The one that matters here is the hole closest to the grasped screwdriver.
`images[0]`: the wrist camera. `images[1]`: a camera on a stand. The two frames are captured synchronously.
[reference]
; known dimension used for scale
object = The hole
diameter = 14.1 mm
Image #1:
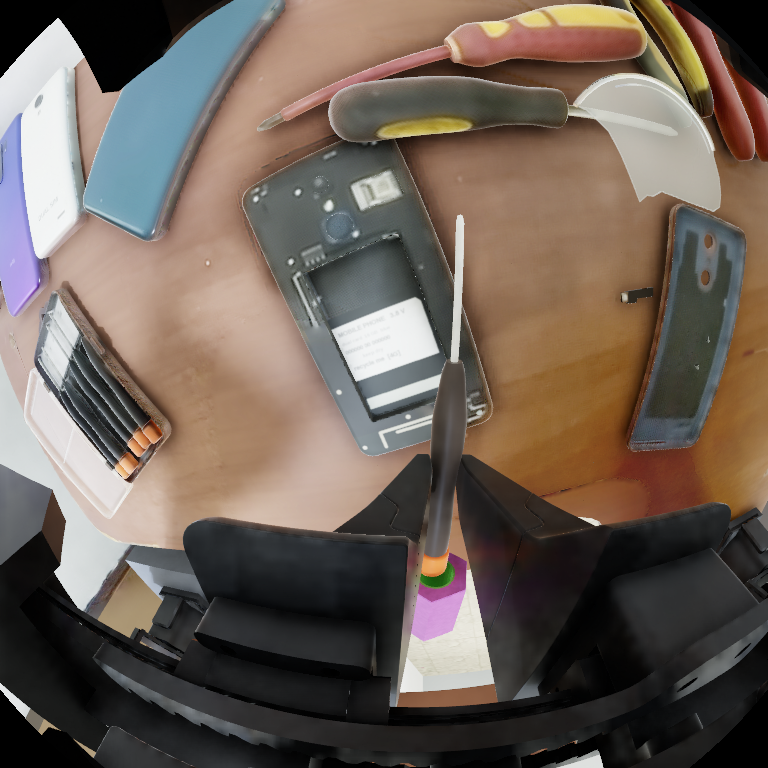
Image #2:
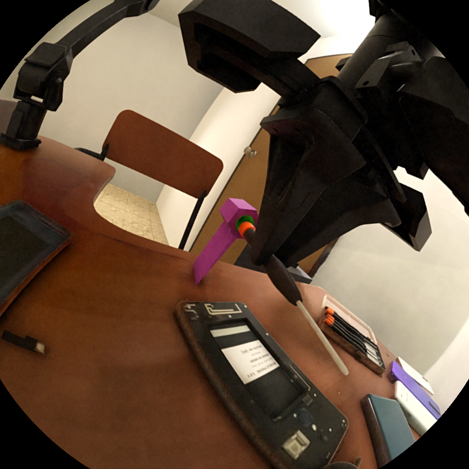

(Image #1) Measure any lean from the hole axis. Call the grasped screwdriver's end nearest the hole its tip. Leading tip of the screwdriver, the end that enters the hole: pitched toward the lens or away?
Toward the lens

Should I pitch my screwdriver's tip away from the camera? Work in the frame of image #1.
Yes.

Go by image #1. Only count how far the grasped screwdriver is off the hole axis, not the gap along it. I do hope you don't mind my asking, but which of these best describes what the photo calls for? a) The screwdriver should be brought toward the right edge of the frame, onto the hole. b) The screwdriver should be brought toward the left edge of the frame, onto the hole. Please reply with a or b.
a

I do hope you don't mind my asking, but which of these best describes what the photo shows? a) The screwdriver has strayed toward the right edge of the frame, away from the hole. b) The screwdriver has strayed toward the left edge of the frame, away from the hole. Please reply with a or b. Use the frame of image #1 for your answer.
b

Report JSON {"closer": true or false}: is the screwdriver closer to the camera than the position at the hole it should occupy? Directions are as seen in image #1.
{"closer": false}
